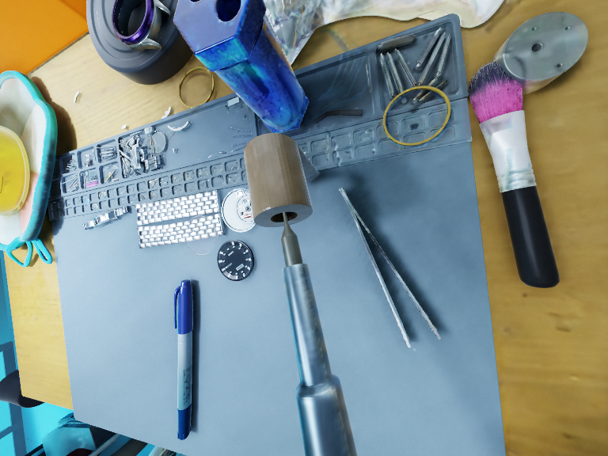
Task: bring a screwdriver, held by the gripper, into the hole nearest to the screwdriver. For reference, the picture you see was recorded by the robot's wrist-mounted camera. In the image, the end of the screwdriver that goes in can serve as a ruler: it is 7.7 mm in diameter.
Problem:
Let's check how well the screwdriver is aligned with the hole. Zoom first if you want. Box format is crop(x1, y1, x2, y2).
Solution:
crop(190, 150, 370, 330)
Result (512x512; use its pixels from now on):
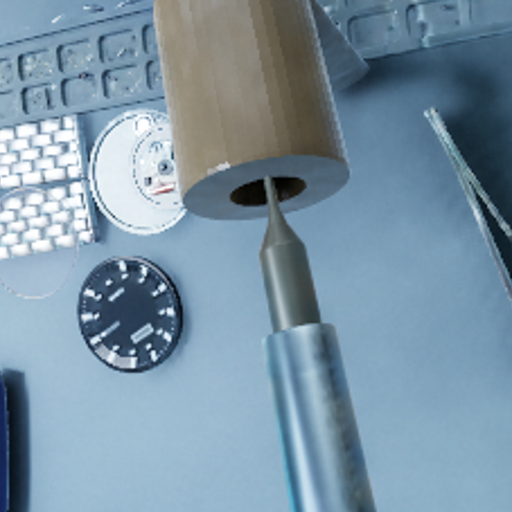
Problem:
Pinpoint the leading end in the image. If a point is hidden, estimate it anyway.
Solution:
(268, 177)
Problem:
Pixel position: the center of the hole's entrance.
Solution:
(268, 192)
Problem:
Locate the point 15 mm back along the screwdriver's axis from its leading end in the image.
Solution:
(292, 302)
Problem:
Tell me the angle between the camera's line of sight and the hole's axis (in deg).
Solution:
70
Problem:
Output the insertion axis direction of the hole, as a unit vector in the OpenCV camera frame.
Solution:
[-0.21, -0.94, 0.27]
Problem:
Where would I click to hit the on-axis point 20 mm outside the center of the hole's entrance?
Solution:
(297, 341)
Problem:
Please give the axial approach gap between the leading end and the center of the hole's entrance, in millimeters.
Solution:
1.7
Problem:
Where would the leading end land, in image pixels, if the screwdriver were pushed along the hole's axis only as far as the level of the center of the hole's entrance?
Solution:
(265, 163)
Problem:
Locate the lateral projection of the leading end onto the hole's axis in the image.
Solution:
(270, 203)
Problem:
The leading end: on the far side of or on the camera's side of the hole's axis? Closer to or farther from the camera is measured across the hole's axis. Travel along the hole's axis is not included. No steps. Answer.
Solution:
camera's side
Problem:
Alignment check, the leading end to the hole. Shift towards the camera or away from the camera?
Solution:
away
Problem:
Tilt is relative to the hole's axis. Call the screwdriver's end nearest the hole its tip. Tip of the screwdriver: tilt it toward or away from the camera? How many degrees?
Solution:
Toward, 5°
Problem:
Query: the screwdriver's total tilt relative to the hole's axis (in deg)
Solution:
5
